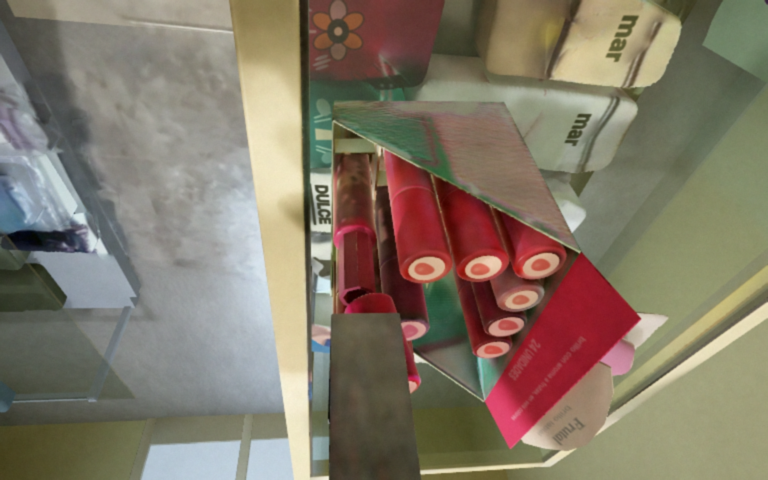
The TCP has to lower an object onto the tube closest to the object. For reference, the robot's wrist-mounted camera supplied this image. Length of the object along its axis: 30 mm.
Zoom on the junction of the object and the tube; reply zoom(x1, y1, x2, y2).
zoom(290, 260, 410, 380)
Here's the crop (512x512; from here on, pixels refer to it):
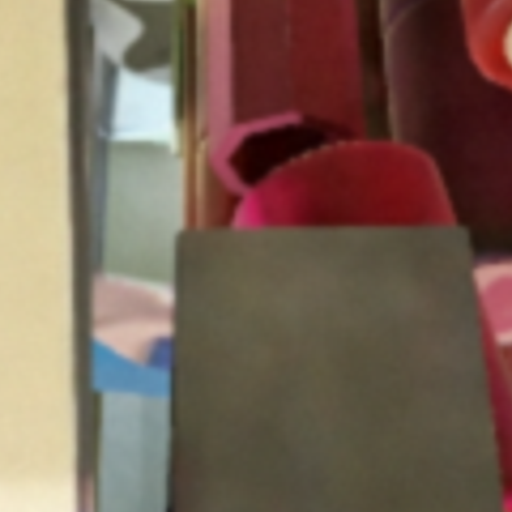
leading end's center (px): [335, 200]
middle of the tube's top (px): [288, 160]
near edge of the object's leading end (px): [334, 140]
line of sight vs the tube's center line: 55°
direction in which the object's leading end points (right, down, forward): [-0.27, -0.73, 0.63]
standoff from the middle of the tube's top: 4.6 mm
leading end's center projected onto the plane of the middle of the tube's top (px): [332, 152]
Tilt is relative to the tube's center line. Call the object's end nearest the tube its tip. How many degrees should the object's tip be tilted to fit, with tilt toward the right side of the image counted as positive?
11°
